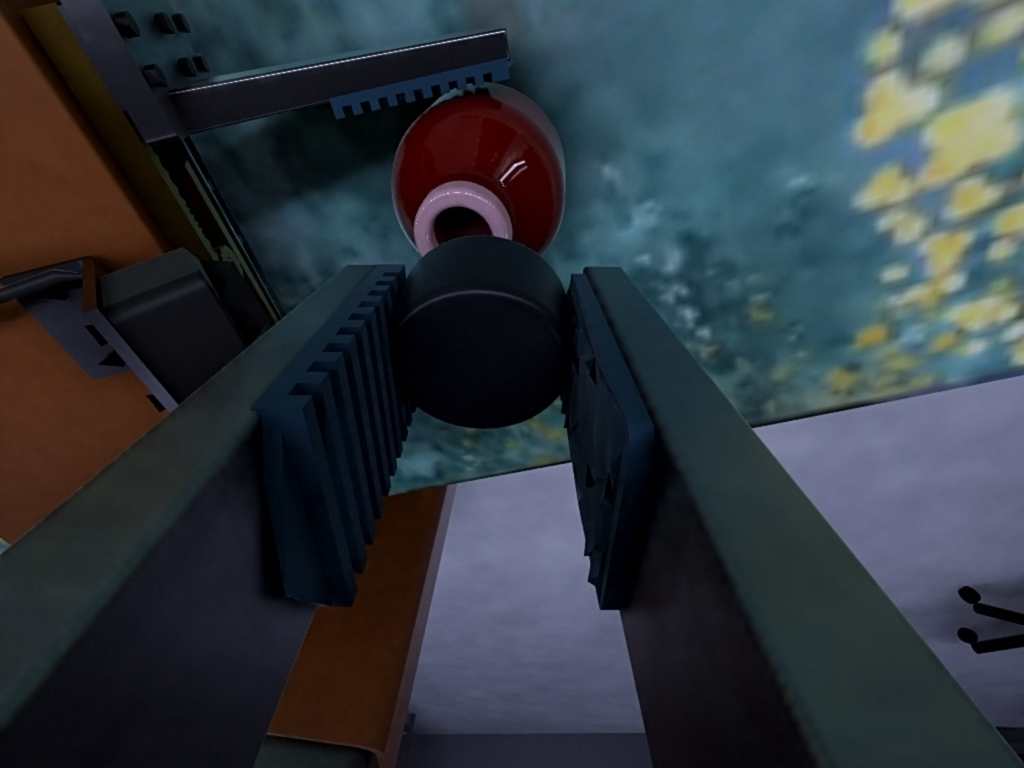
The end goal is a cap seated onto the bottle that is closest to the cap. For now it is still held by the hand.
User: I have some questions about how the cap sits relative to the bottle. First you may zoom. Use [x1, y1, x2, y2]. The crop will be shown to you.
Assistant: [340, 50, 720, 430]
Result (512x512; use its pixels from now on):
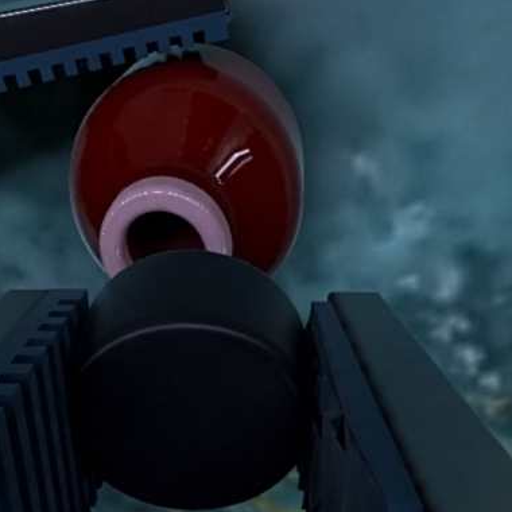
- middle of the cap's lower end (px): (195, 354)
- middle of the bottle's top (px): (162, 256)
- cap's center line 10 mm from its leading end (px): (190, 406)
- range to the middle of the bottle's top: 11.0 cm
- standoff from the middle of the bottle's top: 35.7 mm
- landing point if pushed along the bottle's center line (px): (225, 233)
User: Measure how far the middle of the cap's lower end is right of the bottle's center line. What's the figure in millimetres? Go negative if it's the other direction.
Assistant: 8.3
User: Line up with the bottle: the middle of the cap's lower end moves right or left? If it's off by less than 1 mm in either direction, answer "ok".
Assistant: left
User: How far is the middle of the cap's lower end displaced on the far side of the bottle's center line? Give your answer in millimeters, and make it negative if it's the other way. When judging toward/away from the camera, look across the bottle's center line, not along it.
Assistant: -7.4
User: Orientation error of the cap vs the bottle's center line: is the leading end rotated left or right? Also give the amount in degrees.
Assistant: left, 5 deg
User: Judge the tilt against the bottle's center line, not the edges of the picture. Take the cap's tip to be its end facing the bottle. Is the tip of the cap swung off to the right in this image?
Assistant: No.
